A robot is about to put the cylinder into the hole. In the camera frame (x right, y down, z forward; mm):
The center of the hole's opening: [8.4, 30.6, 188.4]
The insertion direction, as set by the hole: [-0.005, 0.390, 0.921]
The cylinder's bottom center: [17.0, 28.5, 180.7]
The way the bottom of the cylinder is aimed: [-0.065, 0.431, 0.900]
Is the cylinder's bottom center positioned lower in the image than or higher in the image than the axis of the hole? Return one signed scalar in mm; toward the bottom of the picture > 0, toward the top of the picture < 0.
1.1
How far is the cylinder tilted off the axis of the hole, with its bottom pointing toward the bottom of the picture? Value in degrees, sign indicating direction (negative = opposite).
3
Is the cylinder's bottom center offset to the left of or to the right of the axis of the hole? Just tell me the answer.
right
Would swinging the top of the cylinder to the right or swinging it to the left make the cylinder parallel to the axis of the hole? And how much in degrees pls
3° left
